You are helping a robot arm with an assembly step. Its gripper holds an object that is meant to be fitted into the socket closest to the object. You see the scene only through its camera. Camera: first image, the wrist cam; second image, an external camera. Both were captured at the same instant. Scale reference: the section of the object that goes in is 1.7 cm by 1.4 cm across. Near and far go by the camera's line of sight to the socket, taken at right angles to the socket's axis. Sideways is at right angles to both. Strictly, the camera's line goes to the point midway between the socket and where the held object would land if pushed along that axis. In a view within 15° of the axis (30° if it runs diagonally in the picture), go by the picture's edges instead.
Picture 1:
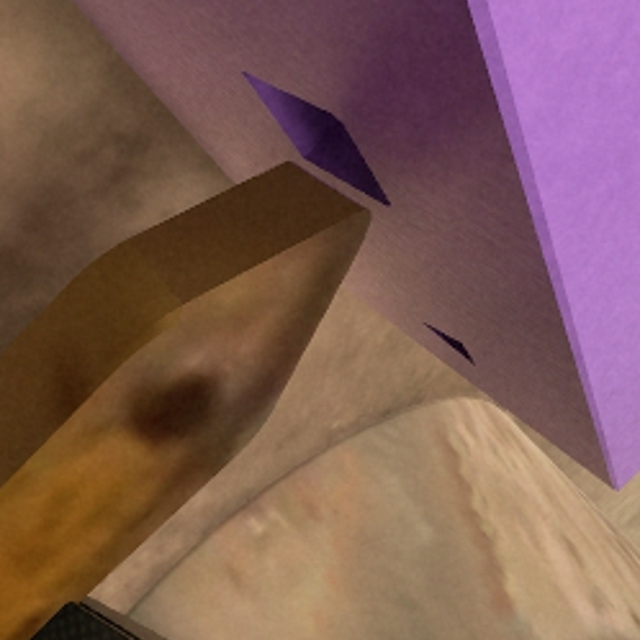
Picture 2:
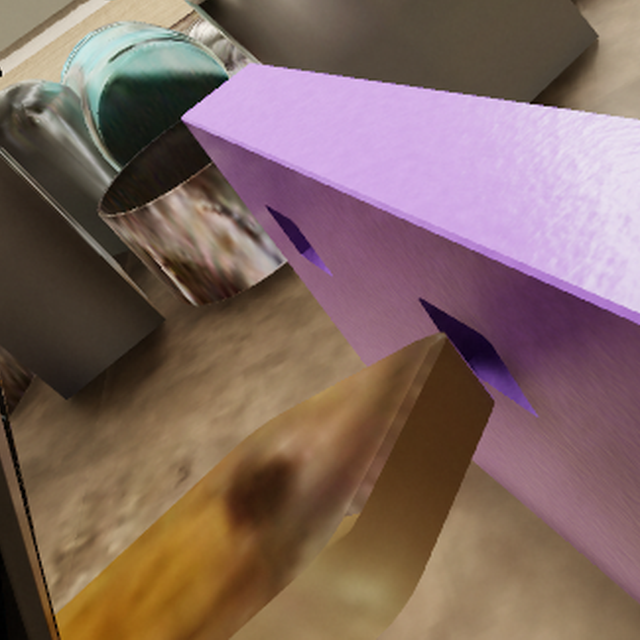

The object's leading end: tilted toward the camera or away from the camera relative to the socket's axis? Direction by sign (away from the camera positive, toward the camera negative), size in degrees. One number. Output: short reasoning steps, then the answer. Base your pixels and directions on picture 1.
If it were straight, the object would be seen about 78° from end-on
It's seen about 80° from end-on
Its back end leans 80 - 78 = 2° away from the camera, so its leading end points toward the camera
=> -2

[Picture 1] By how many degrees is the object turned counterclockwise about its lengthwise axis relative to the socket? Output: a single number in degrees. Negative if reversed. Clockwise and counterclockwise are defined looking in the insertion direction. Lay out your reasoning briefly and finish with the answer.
Across its leading end, its midline runs from (296,162) to (376,214)
Matched to the socket, that would run from (295,162) to (376,215)
So it's rolled about 1° counterclockwise
=> 1

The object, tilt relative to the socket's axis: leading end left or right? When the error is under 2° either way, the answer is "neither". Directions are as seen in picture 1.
neither

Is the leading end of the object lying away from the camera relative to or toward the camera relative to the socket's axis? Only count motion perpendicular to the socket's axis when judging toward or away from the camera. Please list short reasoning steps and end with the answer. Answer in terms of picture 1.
Picture 1: leading end at (333,186), socket at (318,141)
Picture 2: leading end at (468,363), socket at (474,353)
Let g be the gap along the axis, d the offset away from picture 1's camera, and s the offset to the right in picture 1
s ≈ 4.8 mm
In picture 1 it looks 2.9 mm out along the axis: 0.97 g + 0.24 d - 0.01 s = 2.9
In picture 2 it looks 0.4 mm across the axis (down is positive): 0.98 d - 0.22 s = 0.4
Solving: g = 2.7 mm, d = 1.5 mm
=> away
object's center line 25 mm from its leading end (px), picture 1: (185,338)
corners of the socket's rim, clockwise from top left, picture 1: (240,70), (338,116), (395,210), (303,158)
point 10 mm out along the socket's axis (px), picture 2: (421,401)
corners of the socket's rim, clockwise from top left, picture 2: (414,294), (488,338), (539,418), (463,366)
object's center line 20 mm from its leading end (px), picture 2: (358,470)
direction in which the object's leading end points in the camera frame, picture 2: [0.73, -0.66, 0.15]
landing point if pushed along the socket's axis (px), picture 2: (482,350)
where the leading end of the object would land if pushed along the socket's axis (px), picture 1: (348,170)

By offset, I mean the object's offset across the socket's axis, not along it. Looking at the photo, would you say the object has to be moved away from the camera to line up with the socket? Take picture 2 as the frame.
Yes

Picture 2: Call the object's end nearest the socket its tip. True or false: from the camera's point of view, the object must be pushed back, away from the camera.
True
